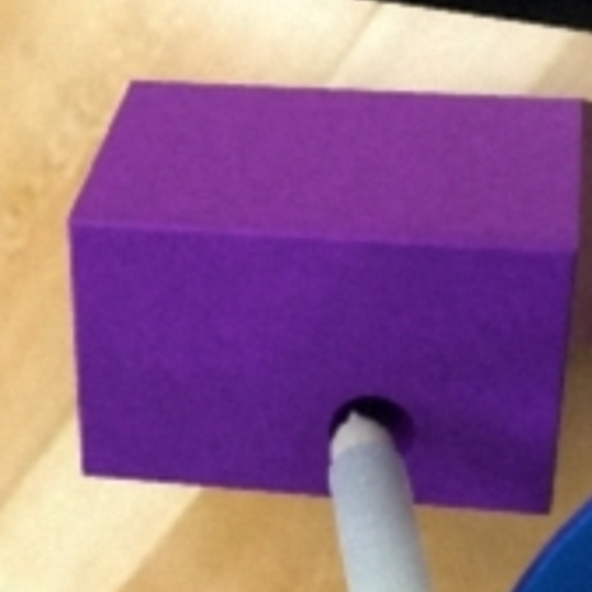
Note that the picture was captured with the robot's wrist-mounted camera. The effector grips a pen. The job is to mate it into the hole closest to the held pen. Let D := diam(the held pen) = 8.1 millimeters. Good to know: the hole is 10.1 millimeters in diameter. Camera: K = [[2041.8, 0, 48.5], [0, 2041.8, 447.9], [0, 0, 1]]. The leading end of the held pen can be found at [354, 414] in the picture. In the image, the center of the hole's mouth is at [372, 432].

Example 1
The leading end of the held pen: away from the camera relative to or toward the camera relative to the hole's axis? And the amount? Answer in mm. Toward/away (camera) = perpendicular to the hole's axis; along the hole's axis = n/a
7 mm toward
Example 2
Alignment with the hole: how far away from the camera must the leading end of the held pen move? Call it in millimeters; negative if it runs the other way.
7
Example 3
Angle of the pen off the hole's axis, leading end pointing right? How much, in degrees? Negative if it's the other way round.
-10
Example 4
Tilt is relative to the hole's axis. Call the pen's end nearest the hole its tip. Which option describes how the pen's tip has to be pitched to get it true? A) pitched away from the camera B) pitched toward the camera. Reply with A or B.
B
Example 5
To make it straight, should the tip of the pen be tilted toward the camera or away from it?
The tip should be tilted 7° toward the camera.
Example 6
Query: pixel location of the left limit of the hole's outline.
[329, 425]
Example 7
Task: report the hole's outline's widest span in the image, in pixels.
87
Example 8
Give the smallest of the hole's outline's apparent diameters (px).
71
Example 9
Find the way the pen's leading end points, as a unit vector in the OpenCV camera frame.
[0.03, -0.48, 0.88]
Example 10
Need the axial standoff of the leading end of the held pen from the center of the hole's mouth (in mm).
7
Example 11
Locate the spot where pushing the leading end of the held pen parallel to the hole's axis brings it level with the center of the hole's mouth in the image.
[360, 381]
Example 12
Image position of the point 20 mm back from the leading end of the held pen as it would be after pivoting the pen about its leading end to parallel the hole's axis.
[335, 517]
